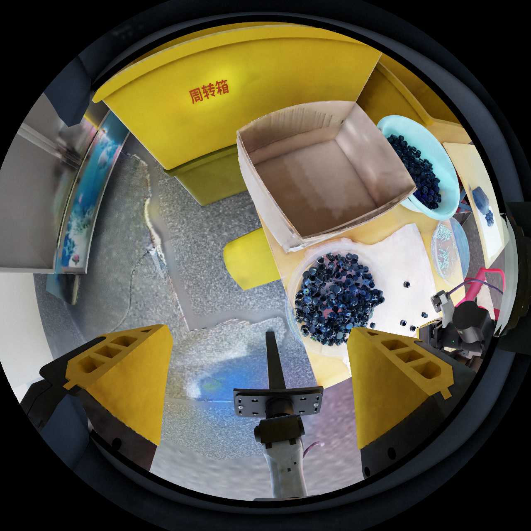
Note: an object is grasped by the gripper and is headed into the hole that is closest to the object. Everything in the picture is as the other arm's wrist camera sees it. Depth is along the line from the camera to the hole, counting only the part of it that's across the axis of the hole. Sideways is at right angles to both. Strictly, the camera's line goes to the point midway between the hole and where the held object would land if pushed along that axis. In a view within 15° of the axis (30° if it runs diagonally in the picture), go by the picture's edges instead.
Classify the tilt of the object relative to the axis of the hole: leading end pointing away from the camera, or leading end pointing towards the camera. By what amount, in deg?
Can't tell exactly from this view: probably between 33.0° towards and 38.0° away. I'd look again from closer, or from another side.
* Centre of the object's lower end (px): (417, 329)

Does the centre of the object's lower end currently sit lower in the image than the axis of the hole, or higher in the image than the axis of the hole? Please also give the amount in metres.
Unclear from this view: probably between 0.0070 m higher and 0.0050 m lower. I'd look again from closer, or from another side.
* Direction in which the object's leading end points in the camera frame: [-0.15, 0.06, 0.99]
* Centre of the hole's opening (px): (413, 328)
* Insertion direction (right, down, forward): [-0.02, 0.04, 1.00]

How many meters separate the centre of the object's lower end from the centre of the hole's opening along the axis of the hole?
Can't tell exactly at this size: roughly 0.0000 to 0.0580 m. A closer look would settle it.

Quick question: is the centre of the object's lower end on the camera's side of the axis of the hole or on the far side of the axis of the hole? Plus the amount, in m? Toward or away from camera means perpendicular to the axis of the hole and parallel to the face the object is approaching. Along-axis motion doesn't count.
Unclear from this view: probably between 0.0120 m to the camera's side and 0.0060 m to the far side. A closer look or another angle would help.
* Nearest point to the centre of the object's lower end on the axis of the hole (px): (417, 330)

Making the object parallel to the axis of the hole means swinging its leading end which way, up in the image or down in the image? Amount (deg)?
Hard to tell from this view: probably between 55.0° up and 15.0° down. I'd look again from closer, or from another side.
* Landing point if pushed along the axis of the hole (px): (413, 327)
